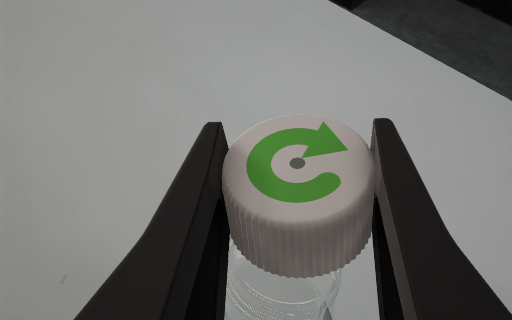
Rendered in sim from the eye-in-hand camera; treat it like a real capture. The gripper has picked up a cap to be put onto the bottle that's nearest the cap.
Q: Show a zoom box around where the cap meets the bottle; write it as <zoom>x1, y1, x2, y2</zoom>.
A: <zoom>190, 100, 410, 320</zoom>
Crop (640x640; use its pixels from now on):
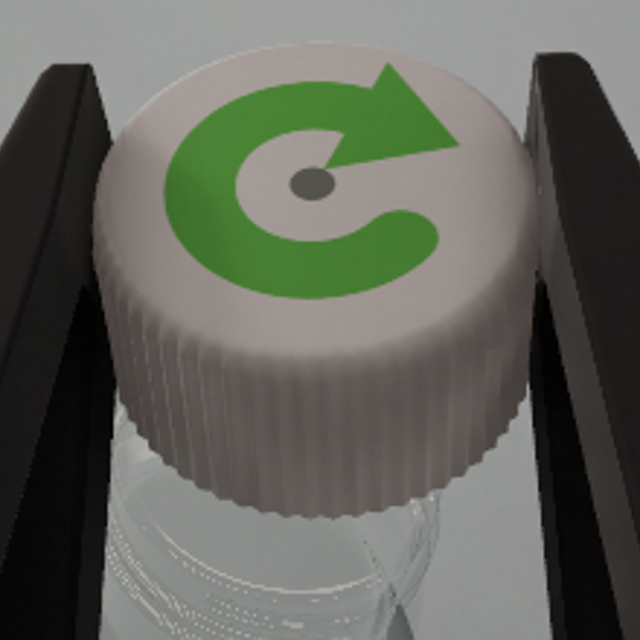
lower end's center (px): [320, 338]
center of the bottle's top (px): [276, 452]
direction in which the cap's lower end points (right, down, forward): [0.08, 0.69, 0.72]
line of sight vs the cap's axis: 38°
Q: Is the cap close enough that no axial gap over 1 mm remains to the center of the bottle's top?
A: no
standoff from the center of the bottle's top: 14.2 mm
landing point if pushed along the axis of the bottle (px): [284, 449]
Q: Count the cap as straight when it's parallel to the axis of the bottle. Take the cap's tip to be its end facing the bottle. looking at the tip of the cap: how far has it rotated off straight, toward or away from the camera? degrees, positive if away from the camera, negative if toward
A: +5°
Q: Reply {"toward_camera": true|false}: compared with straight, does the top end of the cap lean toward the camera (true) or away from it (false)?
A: {"toward_camera": true}
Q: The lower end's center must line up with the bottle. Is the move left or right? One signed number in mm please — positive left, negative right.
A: 0.5
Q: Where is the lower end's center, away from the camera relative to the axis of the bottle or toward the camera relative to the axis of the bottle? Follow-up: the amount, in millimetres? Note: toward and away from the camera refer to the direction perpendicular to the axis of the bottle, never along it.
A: away, 0.5 mm
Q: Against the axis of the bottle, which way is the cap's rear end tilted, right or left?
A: left
